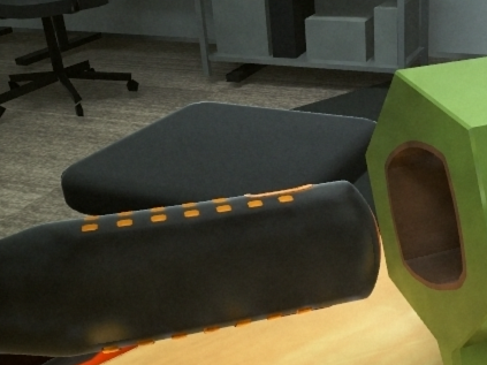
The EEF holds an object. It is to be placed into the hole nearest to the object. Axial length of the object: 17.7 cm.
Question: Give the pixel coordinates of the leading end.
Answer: (375, 235)
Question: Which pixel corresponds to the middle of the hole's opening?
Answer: (421, 215)
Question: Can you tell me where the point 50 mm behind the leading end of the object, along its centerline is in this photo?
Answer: (143, 277)
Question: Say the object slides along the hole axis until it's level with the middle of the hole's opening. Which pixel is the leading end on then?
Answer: (421, 225)
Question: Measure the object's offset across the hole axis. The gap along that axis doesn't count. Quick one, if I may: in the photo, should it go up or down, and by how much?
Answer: Up, 2.1 mm
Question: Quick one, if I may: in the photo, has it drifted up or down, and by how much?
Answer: Down, 2.1 mm
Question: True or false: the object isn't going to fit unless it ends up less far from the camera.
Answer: True
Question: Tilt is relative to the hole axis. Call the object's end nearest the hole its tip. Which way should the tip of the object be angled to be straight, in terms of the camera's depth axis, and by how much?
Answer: Away from the camera, 3°
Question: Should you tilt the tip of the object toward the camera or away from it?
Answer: away
